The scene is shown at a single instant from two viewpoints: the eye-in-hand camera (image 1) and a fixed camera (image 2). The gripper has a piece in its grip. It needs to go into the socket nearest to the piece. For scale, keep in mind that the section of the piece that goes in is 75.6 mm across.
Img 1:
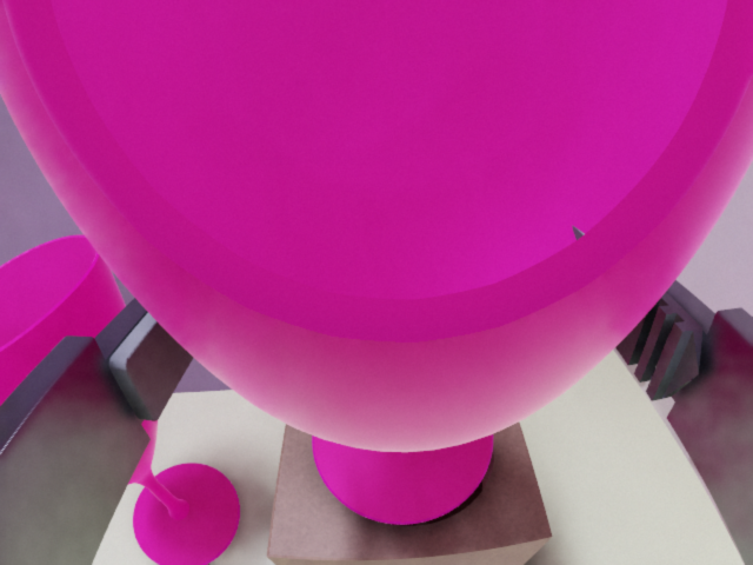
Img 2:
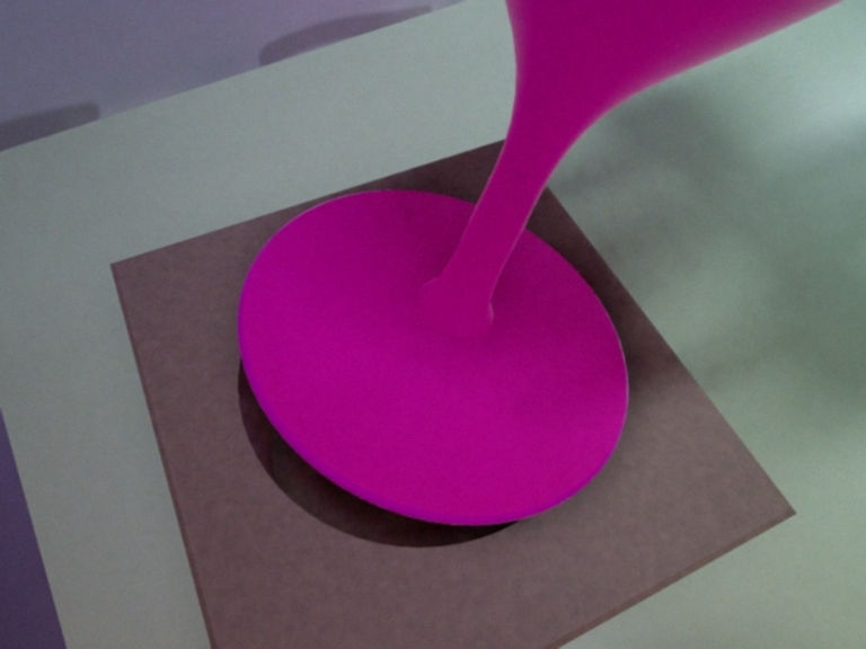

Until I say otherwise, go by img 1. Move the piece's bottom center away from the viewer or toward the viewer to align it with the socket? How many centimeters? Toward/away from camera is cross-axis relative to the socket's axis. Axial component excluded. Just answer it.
Away, 0.33 cm
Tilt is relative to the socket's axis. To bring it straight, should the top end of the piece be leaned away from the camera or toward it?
Lean it 15.4 degrees away from the camera.
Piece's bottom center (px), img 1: (402, 435)
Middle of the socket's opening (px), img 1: (410, 447)
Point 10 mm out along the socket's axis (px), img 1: (410, 435)
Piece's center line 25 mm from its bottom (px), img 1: (402, 414)
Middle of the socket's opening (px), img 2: (420, 361)
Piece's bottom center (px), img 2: (444, 331)
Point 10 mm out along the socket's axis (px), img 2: (421, 338)
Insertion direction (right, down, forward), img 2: [-0.03, 0.52, 0.85]
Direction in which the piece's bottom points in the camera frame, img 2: [-0.27, 0.59, 0.76]
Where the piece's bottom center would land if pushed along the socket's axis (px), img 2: (440, 369)
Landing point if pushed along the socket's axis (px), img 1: (403, 453)
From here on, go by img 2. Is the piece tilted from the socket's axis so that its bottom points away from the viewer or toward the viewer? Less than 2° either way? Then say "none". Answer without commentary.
Toward
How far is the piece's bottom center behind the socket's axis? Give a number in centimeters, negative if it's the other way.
-0.15
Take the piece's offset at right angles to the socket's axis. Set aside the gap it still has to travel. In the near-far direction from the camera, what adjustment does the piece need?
Move it farther from the camera.
